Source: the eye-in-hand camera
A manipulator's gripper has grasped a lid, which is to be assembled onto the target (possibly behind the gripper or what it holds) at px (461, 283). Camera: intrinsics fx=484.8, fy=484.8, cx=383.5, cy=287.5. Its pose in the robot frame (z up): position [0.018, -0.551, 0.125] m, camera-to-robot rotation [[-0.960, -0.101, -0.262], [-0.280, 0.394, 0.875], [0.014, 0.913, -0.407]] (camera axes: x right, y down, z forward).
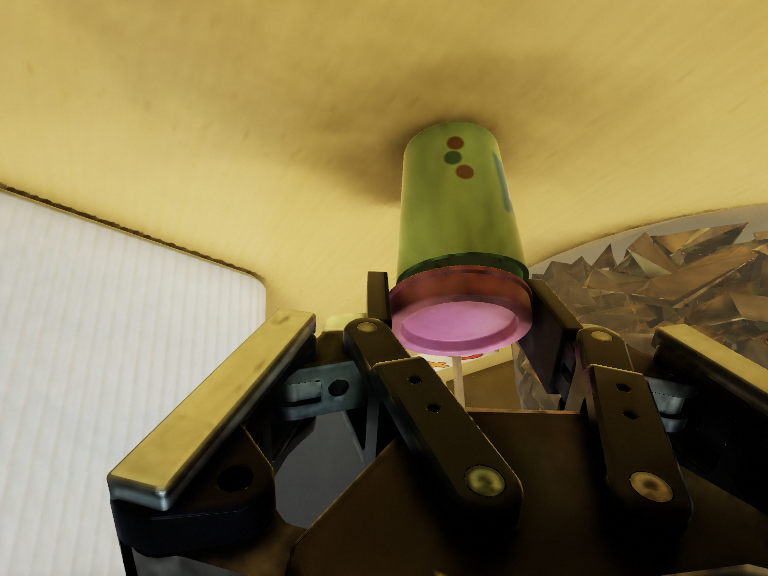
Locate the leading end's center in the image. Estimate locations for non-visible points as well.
[456, 304]

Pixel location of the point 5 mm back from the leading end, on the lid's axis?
[457, 317]

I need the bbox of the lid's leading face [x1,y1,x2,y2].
[383, 264, 532, 334]

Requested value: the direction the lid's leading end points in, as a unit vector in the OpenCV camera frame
[0.00, -0.87, 0.50]

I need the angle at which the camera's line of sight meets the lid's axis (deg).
62 degrees

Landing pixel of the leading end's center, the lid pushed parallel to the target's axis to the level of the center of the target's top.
[454, 283]

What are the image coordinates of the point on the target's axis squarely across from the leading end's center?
[463, 304]

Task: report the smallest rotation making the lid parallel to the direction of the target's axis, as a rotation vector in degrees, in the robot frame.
[-6, -3, 0]

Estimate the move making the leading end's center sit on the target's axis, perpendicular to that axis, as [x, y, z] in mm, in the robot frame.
[-2.1, -0.7, 0.0]

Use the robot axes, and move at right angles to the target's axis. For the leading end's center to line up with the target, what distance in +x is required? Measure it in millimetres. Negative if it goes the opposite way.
-2.1

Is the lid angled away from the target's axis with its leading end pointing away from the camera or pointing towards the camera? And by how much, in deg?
Away, 6 degrees

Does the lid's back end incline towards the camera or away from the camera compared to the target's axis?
Towards

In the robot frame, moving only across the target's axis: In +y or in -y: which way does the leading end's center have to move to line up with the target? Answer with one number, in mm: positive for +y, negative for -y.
-0.7

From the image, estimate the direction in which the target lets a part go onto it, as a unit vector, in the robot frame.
[0.00, 0.00, -1.00]

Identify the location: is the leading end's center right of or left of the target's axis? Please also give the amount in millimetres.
Left, 2.2 mm

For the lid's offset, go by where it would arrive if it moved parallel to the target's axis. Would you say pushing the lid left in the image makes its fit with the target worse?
Yes
